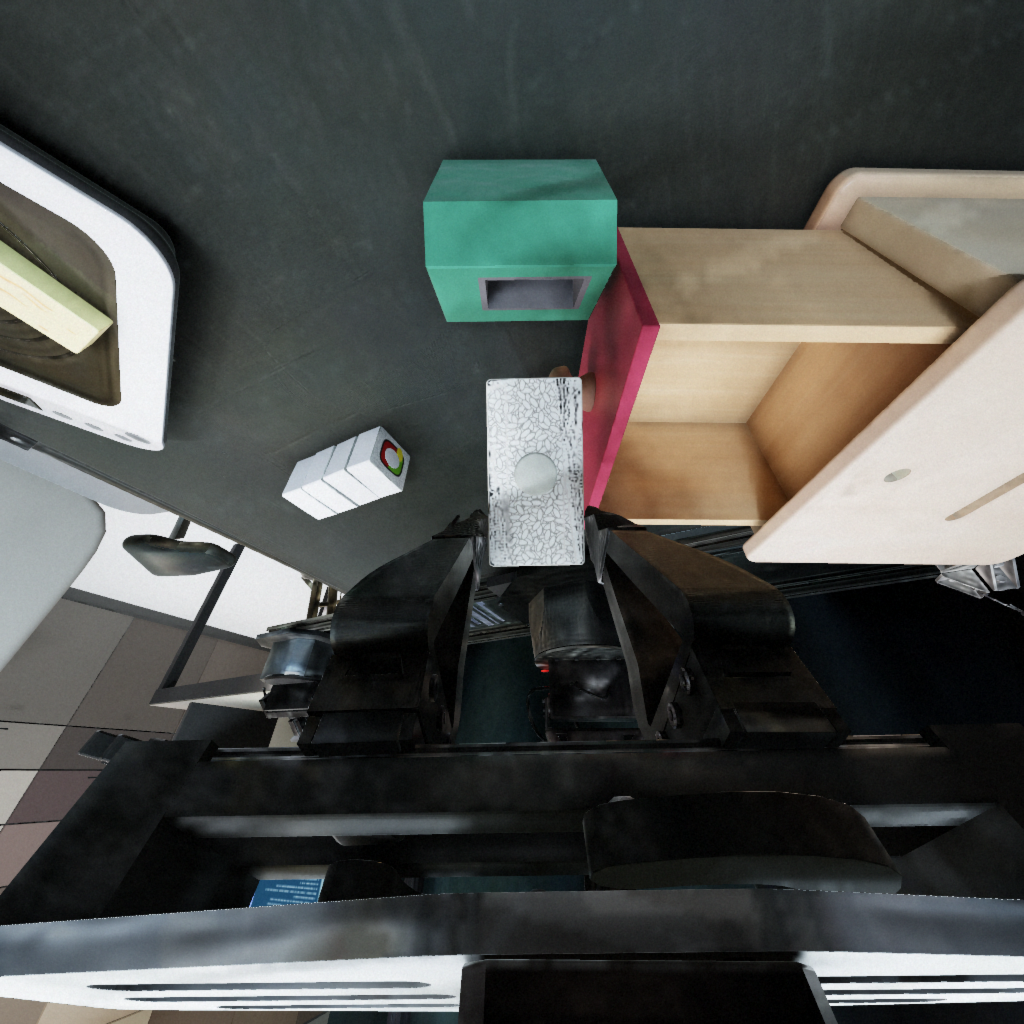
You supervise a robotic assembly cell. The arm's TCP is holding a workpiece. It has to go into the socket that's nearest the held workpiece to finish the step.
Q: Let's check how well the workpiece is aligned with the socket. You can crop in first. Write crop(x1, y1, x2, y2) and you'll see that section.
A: crop(240, 190, 740, 690)
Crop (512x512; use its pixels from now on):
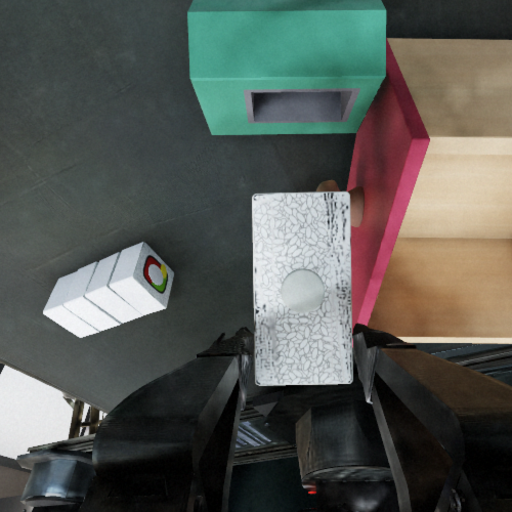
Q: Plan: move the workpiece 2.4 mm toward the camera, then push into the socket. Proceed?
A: No. That move goes the wrong way. Move the workpiece 2.4 mm away from the camera. Then push it straight in.
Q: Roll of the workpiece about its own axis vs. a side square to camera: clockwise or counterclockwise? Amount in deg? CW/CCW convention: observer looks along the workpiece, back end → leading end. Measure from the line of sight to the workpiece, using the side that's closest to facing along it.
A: clockwise, 2.8°
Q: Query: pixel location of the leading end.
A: (299, 199)
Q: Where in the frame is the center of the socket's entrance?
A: (299, 107)
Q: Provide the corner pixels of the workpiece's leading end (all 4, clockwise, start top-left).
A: (251, 193), (350, 190), (340, 204), (256, 207)
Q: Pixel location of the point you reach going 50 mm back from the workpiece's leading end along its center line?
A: (301, 329)
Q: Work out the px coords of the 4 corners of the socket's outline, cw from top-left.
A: (250, 92), (352, 90), (341, 120), (254, 121)
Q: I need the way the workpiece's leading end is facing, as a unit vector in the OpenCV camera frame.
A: [-0.02, -1.00, -0.10]
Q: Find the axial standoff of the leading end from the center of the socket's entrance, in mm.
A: 34.6 mm
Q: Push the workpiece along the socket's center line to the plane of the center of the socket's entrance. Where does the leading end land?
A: (298, 104)
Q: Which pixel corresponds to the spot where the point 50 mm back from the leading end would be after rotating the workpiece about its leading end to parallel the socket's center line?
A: (301, 329)
